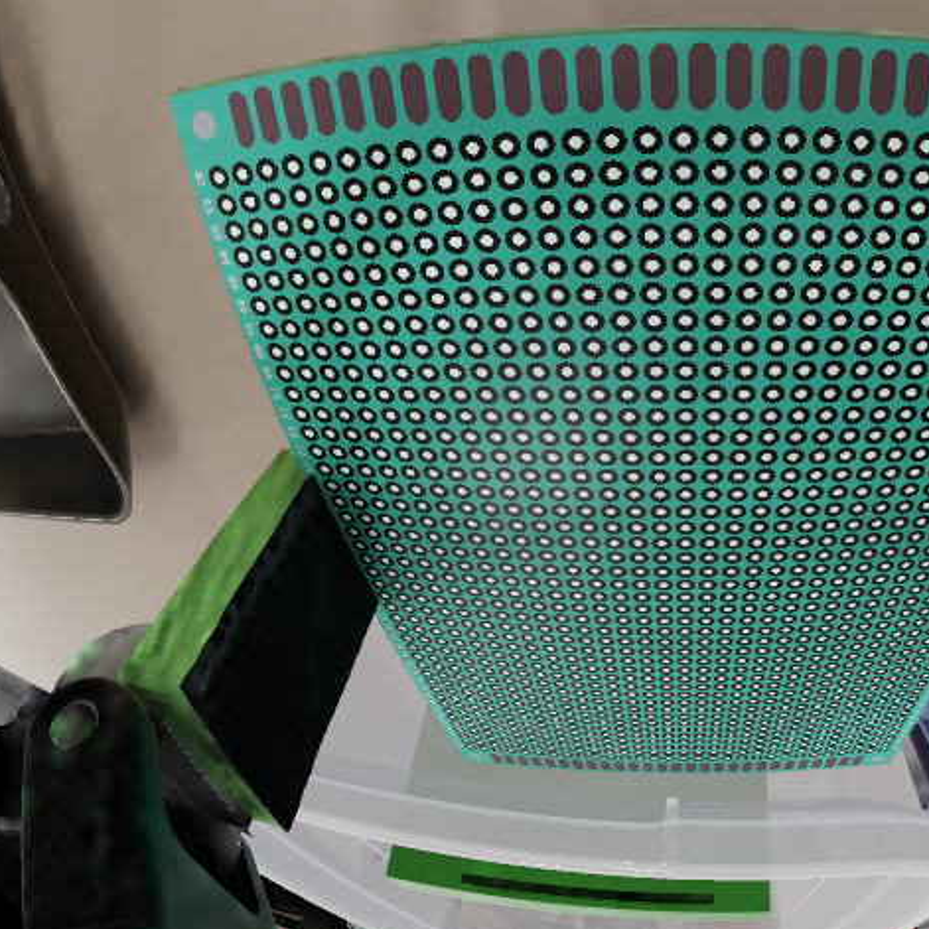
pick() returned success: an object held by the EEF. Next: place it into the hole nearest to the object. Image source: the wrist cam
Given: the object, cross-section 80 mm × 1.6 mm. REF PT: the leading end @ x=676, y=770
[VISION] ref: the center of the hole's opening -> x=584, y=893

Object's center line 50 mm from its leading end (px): x=675, y=631
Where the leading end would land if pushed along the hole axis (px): x=672, y=888
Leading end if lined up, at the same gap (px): x=525, y=777

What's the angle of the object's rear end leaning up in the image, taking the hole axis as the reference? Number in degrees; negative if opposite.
0

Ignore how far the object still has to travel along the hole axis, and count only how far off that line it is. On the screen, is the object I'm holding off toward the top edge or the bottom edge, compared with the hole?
top

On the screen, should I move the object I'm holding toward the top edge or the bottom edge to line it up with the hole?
bottom

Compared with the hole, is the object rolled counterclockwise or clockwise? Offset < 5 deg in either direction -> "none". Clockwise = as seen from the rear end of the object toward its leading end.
none
